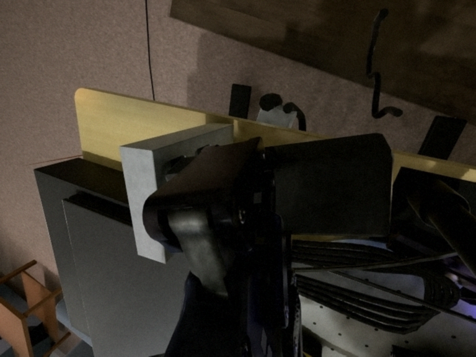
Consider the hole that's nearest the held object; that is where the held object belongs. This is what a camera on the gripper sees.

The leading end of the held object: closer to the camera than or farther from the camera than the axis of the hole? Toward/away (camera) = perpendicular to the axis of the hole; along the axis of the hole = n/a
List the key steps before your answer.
Leading end at [185, 195], hole at [177, 192]
Gap along the axis ≈ 12.3 mm
Pushed straight in, it lands at [174, 192]
Its miss has a component of 2.9 px closer to the camera
Scale that way ≈ 0.61 px/mm
Offset = 2.9 / 0.61 = 4.8 mm
So: Closer
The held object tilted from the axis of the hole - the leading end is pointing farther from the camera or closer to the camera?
Farther
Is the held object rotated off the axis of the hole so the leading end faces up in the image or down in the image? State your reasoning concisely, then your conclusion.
Leading end at [185, 195]
50 mm back along its center line: [234, 192]
If it were straight, that would be at [235, 205]
The difference has a component of 12.0 px up in the image
At about 1.18 px/mm, that's 12.0 / 1.18 = 10.2 mm
Its tail end leans asin(10.2 / 50) = 12° that way, so its leading end points down in the image
So: Down
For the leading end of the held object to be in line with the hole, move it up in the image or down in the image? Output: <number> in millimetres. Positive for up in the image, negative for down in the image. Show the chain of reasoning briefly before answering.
Leading end at [185, 195], hole at [177, 192]
Gap along the axis ≈ 12.3 mm
Pushed straight in, it lands at [174, 192]
Its miss has a component of 0.6 px down in the image
Scale that way ≈ 1.05 px/mm
Offset = 0.6 / 1.05 = 0.6 mm
So: 0.6
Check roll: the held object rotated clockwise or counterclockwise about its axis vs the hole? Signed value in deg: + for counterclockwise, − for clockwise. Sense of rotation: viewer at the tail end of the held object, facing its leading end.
12
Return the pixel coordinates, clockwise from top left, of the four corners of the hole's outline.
[160, 164], [186, 153], [190, 214], [168, 233]
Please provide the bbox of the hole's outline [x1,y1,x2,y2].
[160, 153, 190, 233]
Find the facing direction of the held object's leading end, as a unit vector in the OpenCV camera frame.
[-0.92, 0.07, 0.40]
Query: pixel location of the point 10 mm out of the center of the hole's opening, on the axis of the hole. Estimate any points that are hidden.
[186, 194]
